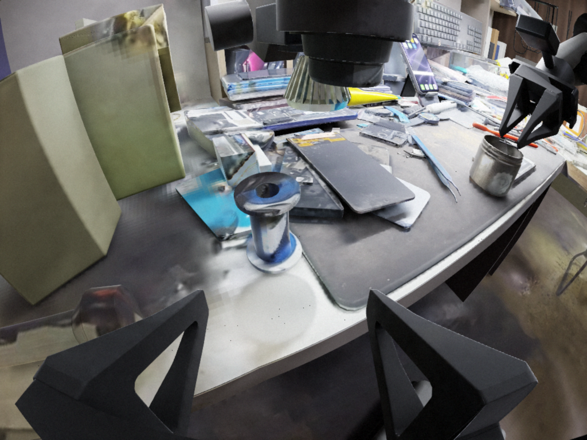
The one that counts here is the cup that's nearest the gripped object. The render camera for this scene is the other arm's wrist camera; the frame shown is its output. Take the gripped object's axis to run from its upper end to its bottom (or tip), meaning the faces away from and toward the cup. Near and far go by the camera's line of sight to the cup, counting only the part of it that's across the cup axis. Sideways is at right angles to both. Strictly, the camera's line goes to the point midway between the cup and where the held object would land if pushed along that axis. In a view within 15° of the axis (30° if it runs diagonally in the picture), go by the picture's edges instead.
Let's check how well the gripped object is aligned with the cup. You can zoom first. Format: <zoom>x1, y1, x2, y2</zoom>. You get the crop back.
<zoom>460, 100, 560, 200</zoom>
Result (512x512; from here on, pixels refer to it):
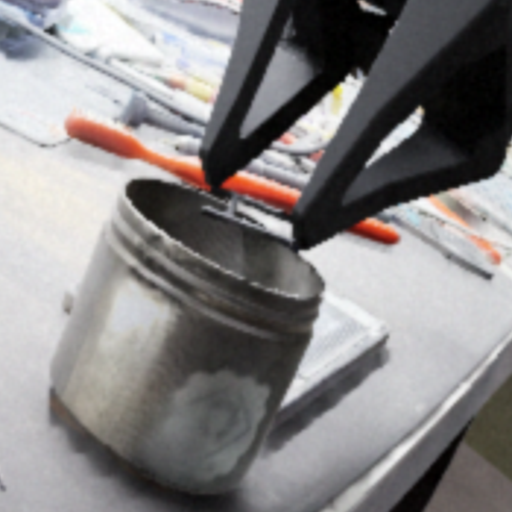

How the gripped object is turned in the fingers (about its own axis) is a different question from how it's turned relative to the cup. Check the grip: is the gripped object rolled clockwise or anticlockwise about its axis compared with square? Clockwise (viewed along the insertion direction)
anticlockwise

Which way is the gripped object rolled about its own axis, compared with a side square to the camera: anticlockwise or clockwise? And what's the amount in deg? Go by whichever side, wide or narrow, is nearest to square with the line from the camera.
anticlockwise, 3°

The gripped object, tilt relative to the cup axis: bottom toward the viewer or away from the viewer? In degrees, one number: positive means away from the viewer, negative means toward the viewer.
12

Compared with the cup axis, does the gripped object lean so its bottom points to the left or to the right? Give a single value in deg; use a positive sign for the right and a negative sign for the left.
5

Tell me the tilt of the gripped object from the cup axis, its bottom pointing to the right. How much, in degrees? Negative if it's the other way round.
5

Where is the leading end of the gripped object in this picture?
(251, 219)

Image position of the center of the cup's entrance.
(224, 233)

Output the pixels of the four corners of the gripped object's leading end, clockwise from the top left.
(206, 188), (301, 223), (298, 254), (200, 216)

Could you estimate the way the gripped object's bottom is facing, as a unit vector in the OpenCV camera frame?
[0.23, 0.67, 0.71]

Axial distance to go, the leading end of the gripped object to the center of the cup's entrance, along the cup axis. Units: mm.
5.2 mm
